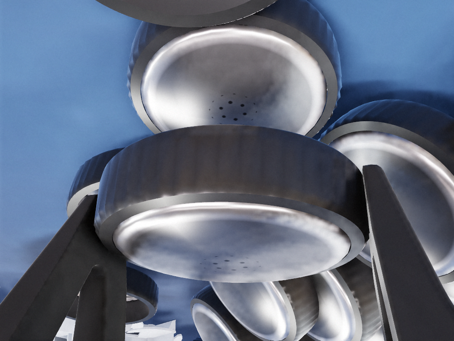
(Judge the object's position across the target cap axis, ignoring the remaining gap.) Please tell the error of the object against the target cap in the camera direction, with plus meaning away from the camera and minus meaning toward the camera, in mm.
-2.5 mm
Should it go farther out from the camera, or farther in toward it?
Farther out from the camera, 2.5 mm.
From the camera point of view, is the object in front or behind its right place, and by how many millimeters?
In front, 2.5 mm
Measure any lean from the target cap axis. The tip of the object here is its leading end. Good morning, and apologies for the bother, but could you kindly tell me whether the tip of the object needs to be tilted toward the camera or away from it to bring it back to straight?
Away
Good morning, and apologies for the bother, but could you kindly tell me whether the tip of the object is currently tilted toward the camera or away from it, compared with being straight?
Toward
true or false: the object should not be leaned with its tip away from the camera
false
